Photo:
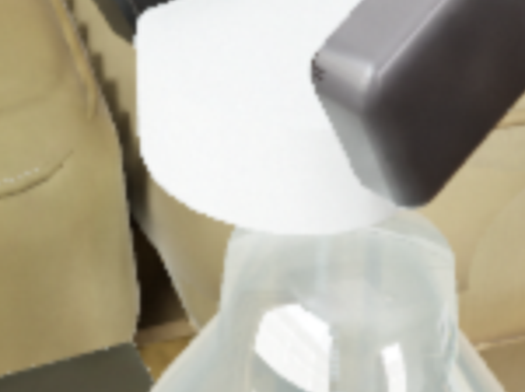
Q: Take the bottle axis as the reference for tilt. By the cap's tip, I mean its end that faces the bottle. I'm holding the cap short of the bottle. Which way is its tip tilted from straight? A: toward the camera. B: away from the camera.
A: A
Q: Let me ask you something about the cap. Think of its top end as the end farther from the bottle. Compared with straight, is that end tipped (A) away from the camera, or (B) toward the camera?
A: A
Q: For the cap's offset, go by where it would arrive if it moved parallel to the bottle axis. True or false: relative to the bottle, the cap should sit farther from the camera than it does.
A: False
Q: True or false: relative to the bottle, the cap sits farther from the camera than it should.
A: True
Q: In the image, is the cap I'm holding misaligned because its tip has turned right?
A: No
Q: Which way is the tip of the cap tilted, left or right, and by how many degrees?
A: Left, 2 degrees
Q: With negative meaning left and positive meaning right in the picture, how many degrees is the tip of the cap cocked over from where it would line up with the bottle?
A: -2°
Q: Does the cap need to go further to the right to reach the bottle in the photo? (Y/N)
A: Y
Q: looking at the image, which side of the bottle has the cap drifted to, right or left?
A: left
